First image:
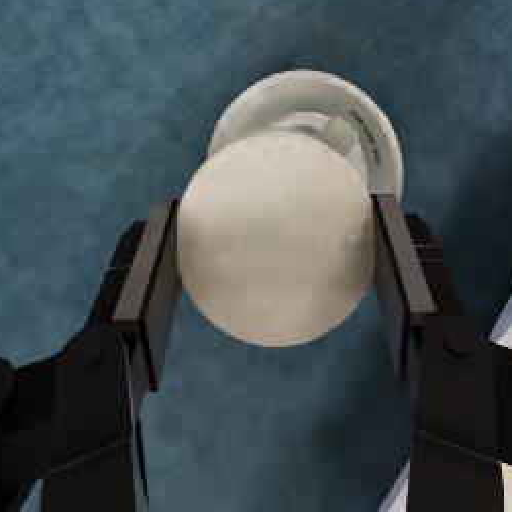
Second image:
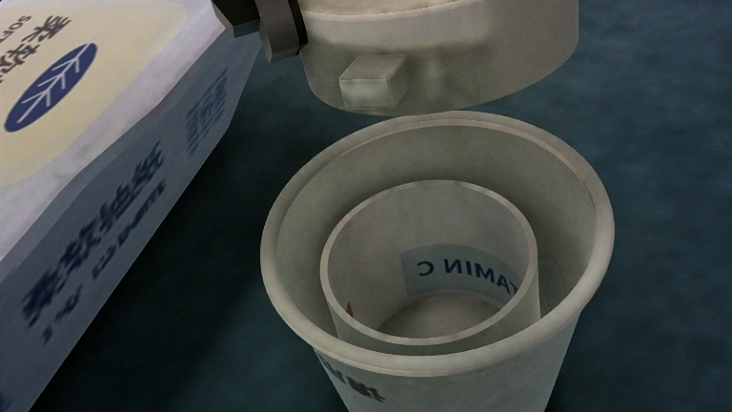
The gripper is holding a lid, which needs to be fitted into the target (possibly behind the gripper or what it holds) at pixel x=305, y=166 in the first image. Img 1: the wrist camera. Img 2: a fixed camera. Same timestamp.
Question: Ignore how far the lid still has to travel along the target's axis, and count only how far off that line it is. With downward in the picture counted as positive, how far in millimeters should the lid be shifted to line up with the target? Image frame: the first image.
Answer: -14 mm
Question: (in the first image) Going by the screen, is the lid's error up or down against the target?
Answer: The error is down on the screen.
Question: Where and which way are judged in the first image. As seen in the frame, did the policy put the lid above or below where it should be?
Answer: Below
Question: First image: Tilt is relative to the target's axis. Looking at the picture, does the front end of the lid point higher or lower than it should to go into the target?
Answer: higher
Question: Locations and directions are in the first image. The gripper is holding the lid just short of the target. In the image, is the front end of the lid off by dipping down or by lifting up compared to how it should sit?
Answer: up
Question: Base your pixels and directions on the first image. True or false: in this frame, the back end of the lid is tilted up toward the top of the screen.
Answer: False
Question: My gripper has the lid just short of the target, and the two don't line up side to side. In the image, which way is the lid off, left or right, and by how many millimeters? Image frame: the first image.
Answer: Left, 11 mm
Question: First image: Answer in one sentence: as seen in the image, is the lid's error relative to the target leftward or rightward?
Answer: Its error is leftward.
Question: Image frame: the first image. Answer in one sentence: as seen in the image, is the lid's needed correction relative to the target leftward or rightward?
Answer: Its needed correction is rightward.
